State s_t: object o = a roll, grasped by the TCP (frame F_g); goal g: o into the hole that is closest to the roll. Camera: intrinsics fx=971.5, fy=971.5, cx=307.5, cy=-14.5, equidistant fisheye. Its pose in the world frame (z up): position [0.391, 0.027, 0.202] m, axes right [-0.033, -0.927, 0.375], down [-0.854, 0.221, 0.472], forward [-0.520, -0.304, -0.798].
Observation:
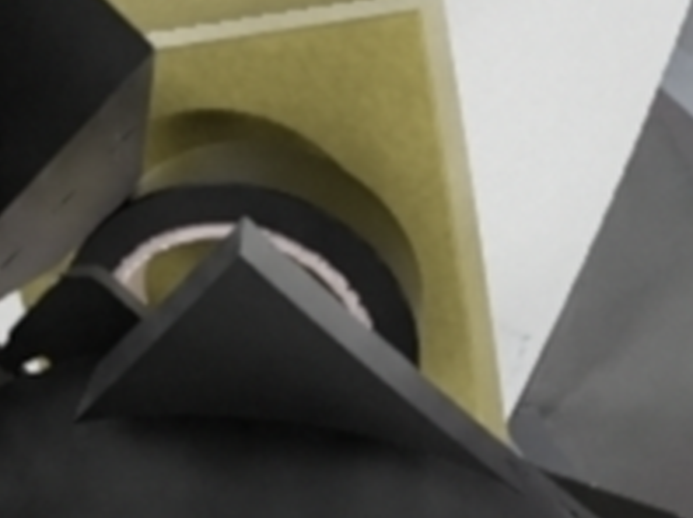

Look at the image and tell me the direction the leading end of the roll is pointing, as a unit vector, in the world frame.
[-0.40, -0.45, -0.80]
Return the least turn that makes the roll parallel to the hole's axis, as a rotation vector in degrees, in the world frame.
[-6, 3, 1]
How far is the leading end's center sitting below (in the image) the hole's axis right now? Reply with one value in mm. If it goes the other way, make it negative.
2.5
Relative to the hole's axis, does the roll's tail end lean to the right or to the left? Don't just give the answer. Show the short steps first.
Leading end at (257, 296)
10 mm back along its center line: (245, 325)
If it were straight, that would be at (238, 322)
The difference has a component of 6.7 px to the right
At about 6.28 px/mm, that's 6.7 / 6.28 = 1.1 mm
Its tail end leans asin(1.1 / 10) = 6° that way, so its leading end points to the left
So: right
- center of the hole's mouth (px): (224, 269)
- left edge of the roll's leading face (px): (99, 284)
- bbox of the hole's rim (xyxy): [75, 108, 389, 413]
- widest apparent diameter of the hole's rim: 330 px
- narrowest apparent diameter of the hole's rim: 286 px
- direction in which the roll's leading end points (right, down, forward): [0.13, -0.14, 0.98]
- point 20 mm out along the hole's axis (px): (182, 318)
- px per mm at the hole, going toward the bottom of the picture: 5.5
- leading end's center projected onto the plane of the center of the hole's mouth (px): (263, 287)
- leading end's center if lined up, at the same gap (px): (217, 278)
